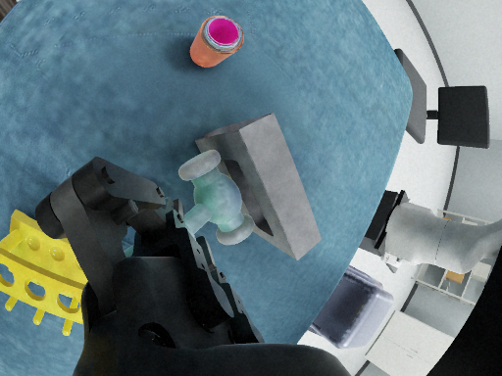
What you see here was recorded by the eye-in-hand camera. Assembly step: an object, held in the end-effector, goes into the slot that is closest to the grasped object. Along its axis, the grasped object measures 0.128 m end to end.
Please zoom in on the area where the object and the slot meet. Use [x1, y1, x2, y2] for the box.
[150, 80, 330, 260]
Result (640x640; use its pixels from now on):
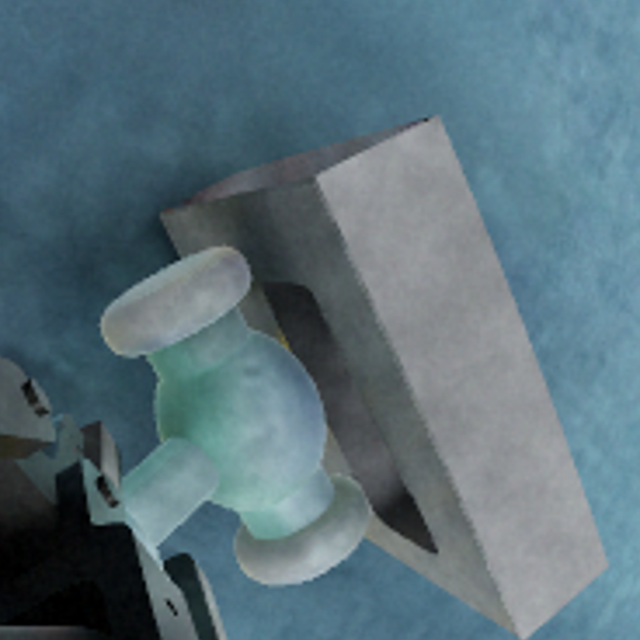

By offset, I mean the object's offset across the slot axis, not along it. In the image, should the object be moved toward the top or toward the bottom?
Bottom

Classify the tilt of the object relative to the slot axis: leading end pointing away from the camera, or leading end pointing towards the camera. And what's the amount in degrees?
away, 23°

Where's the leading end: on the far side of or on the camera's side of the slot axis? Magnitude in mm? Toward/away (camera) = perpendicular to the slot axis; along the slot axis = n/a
Hard to tell from this view: somewhere between 7.0 mm to the camera's side and 5.0 mm to the far side. I'd look again from closer, or from another side.

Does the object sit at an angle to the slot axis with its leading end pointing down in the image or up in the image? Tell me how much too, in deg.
up, 9°

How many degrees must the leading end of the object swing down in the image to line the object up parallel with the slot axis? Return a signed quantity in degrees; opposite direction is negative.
+9

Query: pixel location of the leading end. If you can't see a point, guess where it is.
[289, 377]

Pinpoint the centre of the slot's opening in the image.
[349, 421]

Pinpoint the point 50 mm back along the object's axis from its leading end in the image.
[145, 507]

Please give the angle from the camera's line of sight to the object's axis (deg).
52°

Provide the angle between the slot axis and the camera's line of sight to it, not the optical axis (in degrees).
73°

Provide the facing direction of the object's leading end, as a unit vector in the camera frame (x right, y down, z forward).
[0.53, -0.53, 0.66]

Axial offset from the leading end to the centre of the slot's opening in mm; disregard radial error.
6.6 mm

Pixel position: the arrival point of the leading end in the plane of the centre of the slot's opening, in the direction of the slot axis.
[312, 363]
